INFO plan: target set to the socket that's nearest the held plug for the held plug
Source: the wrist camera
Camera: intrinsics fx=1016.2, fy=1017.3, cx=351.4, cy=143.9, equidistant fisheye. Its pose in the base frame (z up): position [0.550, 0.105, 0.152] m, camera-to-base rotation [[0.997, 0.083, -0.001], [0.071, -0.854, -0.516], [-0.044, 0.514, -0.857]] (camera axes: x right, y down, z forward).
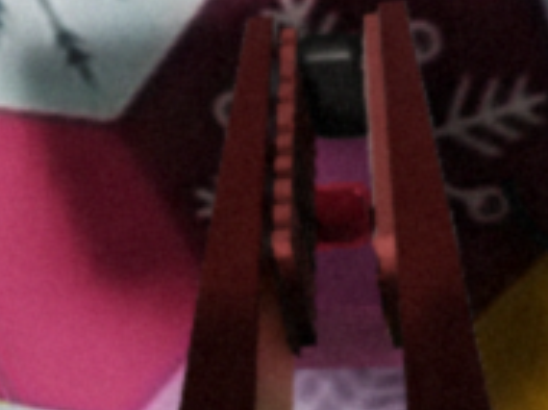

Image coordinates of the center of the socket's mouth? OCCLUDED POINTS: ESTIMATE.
(327, 216)

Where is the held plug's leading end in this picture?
(344, 130)

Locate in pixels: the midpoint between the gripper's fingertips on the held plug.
(335, 72)

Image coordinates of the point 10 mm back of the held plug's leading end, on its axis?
(336, 86)

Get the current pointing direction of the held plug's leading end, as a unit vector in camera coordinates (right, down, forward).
[0.12, 0.63, 0.77]

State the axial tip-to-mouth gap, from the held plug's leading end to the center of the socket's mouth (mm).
19.7

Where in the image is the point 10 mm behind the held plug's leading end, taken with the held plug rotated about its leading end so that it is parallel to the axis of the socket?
(329, 91)

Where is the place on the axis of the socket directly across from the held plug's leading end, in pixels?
(296, 151)

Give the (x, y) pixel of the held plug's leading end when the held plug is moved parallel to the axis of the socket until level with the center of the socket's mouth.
(370, 196)

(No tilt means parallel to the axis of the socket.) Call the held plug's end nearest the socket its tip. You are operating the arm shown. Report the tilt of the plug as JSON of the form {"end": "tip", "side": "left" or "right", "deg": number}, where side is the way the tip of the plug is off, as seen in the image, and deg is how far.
{"end": "tip", "side": "left", "deg": 7.1}

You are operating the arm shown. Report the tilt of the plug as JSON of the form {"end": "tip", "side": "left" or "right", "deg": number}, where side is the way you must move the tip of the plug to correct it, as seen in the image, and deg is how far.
{"end": "tip", "side": "right", "deg": 7.1}

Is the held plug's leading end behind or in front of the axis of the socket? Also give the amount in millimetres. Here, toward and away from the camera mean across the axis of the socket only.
0.2 mm behind

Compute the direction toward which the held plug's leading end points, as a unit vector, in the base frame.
[0.17, -0.93, -0.34]

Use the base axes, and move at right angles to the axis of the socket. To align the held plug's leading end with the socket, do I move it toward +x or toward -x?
-x

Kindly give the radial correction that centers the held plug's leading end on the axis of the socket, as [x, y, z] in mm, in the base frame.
[-7.0, -3.2, 2.3]

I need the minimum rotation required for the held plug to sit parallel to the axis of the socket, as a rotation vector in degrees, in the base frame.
[5, -1, 6]

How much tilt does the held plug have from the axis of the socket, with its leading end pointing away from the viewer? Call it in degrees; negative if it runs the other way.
-2.4

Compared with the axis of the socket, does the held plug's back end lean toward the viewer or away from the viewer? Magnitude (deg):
2.4 degrees away

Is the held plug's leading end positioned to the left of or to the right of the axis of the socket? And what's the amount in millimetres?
8.1 mm right

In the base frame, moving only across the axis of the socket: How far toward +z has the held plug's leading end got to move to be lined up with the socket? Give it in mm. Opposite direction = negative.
2.3
